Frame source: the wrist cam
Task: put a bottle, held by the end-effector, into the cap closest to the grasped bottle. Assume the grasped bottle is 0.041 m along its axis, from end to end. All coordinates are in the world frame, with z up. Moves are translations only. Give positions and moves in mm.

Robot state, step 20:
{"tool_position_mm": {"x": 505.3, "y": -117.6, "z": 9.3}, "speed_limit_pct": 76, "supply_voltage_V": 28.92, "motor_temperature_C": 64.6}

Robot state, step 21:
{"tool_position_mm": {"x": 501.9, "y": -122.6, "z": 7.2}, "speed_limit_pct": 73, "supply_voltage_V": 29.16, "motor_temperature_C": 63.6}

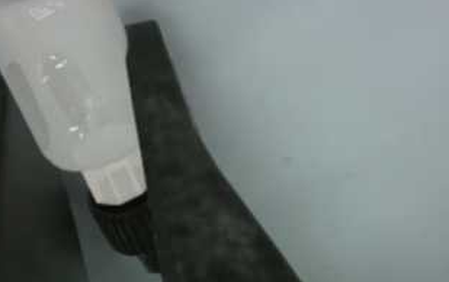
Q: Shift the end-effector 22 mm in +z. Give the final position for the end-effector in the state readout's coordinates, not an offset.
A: {"x": 501.9, "y": -122.6, "z": 29.2}
